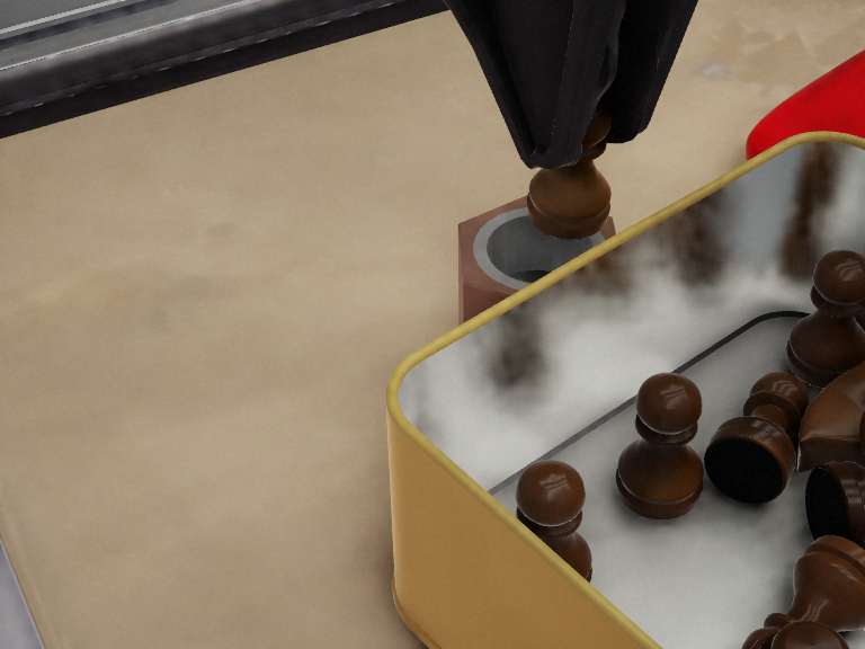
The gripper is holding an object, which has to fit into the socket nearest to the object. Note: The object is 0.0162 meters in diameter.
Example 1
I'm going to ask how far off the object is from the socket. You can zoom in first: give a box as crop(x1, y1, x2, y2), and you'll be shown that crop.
crop(410, 60, 720, 370)
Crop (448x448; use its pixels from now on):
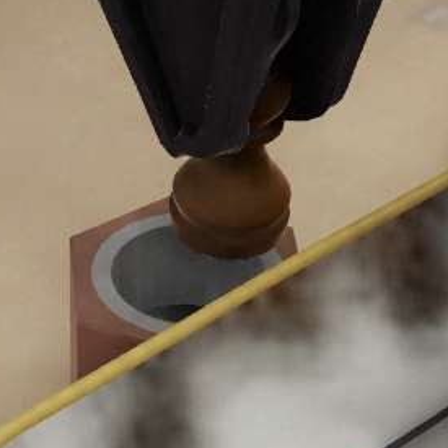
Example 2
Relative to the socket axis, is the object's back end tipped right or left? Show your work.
Bottom at [226, 225]
10 mm back along its center line: [234, 168]
If it were straight, that would be at [230, 166]
The difference has a component of 4.0 px right
At about 7.62 px/mm, that's 4.0 / 7.62 = 0.5 mm
Its back end leans asin(0.5 / 10) = 3° that way, so its bottom points left
=> Right
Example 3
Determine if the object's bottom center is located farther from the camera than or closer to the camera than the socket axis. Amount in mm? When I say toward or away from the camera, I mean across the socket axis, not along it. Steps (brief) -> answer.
Bottom at [226, 225], socket at [188, 272]
Gap along the axis ≈ 3.8 mm
Pushed straight in, it lands at [225, 247]
Its miss has a component of 26.6 px farther from the camera
Scale that way ≈ 4.7 px/mm
Offset = 26.6 / 4.7 = 5.7 mm
=> Farther, 5.7 mm
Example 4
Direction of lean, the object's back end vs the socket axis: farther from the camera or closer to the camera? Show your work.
If it were straight, the object would be seen about 52° from end-on
It's seen about 49° from end-on
Its back end leans 52 - 49 = 3° closer to the camera, so its bottom points farther from the camera
=> Closer
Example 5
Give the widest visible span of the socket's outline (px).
155 px
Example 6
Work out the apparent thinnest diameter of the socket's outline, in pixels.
99 px
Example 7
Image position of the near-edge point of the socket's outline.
[185, 323]
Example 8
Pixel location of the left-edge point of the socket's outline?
[110, 269]
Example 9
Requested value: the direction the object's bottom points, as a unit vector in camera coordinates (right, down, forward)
[-0.03, 0.71, 0.71]
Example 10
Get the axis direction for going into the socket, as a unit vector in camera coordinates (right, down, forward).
[0.02, 0.74, 0.68]
